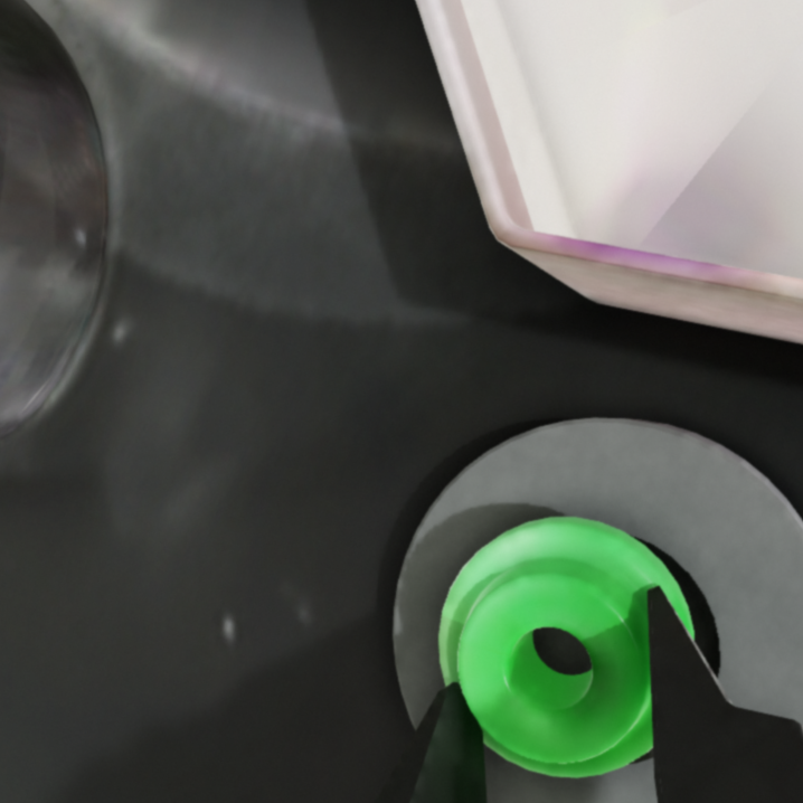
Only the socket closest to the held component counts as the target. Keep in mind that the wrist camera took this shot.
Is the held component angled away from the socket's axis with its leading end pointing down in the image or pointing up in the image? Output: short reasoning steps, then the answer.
Leading end at [569, 638]
10 mm back along its center line: [554, 662]
If it were straight, that would be at [548, 658]
The difference has a component of 4.2 px down in the image
At about 8.21 px/mm, that's 4.2 / 8.21 = 0.5 mm
Its rear end leans asin(0.5 / 10) = 3° that way, so its leading end points up in the image
Answer: up
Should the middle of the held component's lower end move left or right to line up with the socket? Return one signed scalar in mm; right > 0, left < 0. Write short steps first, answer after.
Leading end at [569, 638], socket at [599, 647]
Gap along the axis ≈ 14.0 mm
Pushed straight in, it lands at [593, 615]
Its miss has a component of 6.7 px left
Scale that way ≈ 6.6 px/mm
Offset = 6.7 / 6.6 = 1.0 mm
Answer: +1.0
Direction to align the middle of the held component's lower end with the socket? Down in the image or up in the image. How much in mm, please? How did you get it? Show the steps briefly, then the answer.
Leading end at [569, 638], socket at [599, 647]
Gap along the axis ≈ 14.0 mm
Pushed straight in, it lands at [593, 615]
Its miss has a component of 31.6 px up in the image
Scale that way ≈ 6.7 px/mm
Offset = 31.6 / 6.7 = 4.7 mm
Answer: down, 4.7 mm
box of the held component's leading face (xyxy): [451, 515, 694, 758]
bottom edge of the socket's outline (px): [599, 764]
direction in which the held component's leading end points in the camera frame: [0.22, -0.07, 0.97]
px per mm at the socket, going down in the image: 6.7
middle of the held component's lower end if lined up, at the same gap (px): [576, 674]
